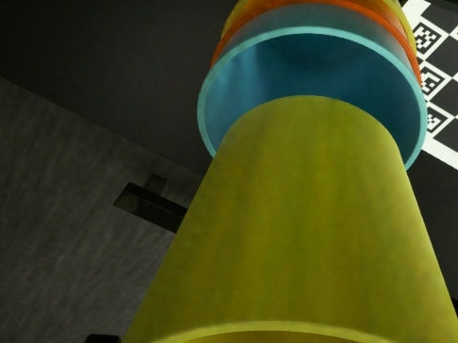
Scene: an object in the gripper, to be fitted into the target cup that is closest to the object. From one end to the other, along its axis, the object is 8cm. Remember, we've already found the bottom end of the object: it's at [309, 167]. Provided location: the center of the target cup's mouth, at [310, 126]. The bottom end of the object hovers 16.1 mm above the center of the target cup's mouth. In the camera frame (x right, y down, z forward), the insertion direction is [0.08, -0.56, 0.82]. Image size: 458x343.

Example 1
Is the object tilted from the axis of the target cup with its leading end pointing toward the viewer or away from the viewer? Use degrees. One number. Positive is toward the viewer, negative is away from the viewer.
-2
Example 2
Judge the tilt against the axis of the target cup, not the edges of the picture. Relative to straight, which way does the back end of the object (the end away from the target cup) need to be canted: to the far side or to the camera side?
Far side
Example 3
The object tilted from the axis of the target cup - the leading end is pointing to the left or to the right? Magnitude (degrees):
0 degrees
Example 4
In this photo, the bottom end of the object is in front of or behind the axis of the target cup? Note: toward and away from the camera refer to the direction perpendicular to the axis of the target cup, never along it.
behind
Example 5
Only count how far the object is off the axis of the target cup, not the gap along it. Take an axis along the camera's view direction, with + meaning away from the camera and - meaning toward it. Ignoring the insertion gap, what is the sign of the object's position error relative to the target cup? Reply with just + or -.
+
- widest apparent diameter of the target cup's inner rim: 216 px
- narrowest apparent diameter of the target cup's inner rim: 167 px
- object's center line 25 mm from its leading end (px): [305, 227]
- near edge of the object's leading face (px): [314, 92]
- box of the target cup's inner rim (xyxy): [204, 33, 419, 201]
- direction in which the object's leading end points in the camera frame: [0.07, -0.53, 0.84]
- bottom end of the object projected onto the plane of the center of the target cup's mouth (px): [311, 133]
